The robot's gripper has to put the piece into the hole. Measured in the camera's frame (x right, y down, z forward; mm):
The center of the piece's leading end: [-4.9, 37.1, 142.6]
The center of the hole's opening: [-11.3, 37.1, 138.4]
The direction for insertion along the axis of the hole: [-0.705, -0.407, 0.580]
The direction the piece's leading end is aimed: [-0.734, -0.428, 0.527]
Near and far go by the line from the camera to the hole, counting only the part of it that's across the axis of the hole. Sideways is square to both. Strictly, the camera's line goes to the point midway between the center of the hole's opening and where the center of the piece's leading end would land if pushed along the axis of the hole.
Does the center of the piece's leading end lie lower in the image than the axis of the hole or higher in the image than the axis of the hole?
Higher
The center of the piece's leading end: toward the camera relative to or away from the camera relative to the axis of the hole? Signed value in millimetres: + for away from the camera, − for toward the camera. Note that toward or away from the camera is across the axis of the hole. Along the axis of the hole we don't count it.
5.5
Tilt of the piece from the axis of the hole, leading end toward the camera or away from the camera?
Toward
